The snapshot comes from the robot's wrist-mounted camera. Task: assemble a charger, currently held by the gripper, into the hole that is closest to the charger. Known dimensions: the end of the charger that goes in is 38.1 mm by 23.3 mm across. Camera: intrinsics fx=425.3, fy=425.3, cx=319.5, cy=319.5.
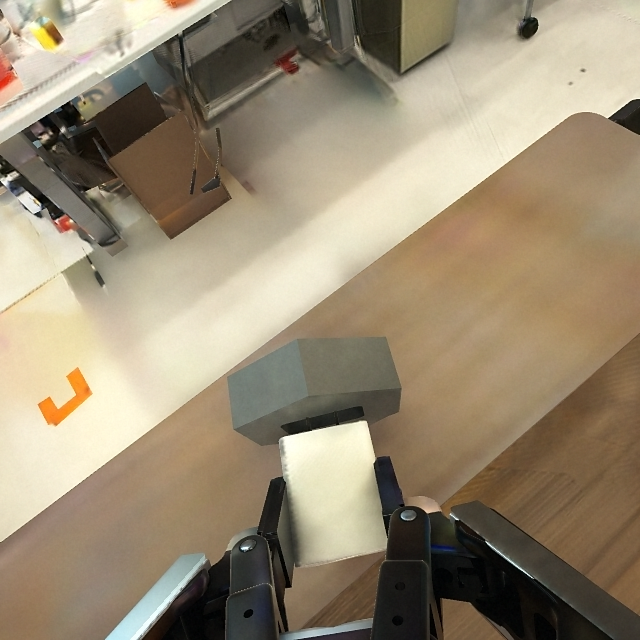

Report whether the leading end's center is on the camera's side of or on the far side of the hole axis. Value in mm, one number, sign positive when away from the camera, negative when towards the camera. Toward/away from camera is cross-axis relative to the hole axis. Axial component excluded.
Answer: -12.4
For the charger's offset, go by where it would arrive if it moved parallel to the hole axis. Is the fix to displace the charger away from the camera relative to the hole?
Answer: Yes
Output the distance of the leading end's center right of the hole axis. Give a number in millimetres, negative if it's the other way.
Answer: -0.5
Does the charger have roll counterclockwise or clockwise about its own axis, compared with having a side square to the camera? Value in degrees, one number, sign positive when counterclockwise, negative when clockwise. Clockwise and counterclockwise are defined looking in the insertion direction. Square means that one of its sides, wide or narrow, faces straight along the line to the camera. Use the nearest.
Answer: 4
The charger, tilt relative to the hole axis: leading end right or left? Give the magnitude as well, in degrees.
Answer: Right, 1°
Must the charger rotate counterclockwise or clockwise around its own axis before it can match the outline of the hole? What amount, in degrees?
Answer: Counterclockwise, 2°
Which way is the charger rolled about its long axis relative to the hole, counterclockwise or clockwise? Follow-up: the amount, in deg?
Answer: Clockwise, 2°
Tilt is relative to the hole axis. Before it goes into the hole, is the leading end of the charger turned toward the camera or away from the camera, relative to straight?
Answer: away
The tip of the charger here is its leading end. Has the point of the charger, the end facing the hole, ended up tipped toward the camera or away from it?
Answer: Away from it
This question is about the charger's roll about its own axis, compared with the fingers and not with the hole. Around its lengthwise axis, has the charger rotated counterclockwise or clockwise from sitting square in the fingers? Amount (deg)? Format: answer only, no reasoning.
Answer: Clockwise, 2°
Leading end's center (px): (321, 415)
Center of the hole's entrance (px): (323, 420)
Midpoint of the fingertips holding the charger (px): (335, 483)
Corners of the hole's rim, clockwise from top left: (278, 425), (362, 404), (364, 416), (289, 435)
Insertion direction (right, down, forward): [-0.21, -0.87, 0.44]
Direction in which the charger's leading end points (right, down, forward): [-0.18, -0.84, 0.51]
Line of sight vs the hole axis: 77°
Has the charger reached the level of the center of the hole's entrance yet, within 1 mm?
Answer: Yes
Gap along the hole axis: 0.4 mm
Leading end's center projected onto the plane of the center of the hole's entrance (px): (321, 414)
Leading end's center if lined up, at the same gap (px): (324, 421)
